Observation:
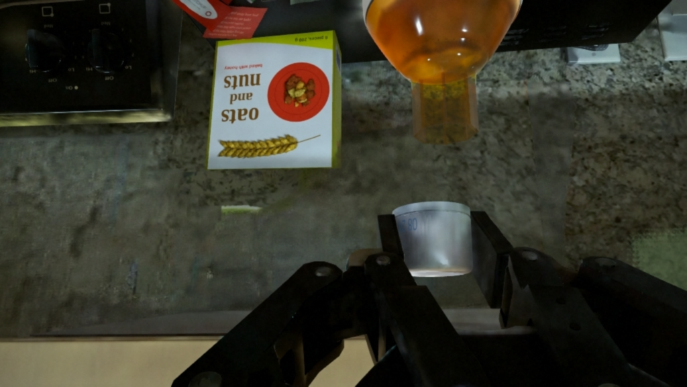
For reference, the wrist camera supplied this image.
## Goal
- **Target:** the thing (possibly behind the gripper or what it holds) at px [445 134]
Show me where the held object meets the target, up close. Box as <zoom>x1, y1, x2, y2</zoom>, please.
<zoom>330, 80, 590, 340</zoom>
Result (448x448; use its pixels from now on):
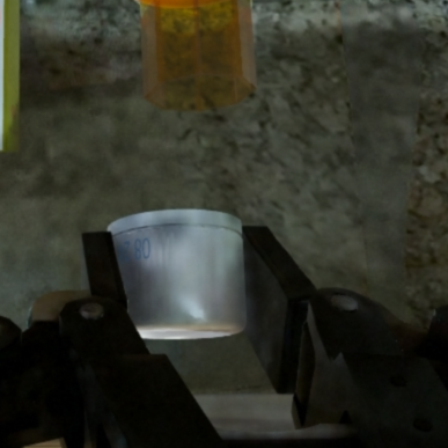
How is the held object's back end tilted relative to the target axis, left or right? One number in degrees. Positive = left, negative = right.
0
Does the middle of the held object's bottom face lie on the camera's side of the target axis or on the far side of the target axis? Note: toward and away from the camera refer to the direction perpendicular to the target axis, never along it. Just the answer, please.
far side
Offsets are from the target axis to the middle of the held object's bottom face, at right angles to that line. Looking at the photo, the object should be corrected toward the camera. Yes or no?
Yes
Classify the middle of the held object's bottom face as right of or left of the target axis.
left
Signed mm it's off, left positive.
8.0 mm
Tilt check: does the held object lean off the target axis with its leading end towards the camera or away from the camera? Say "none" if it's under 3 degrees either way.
away
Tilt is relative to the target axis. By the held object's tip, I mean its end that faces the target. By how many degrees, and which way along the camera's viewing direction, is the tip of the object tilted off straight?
5° away from the camera
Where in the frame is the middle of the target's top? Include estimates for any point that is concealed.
(199, 94)
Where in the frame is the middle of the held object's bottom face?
(173, 227)
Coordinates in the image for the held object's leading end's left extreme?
(107, 230)
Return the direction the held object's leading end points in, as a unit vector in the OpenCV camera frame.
[0.01, -0.95, 0.30]
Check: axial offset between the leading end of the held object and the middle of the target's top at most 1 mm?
no
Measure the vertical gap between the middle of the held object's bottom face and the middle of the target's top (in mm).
30.1 mm
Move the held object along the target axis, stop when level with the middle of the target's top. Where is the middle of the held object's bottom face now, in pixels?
(165, 105)
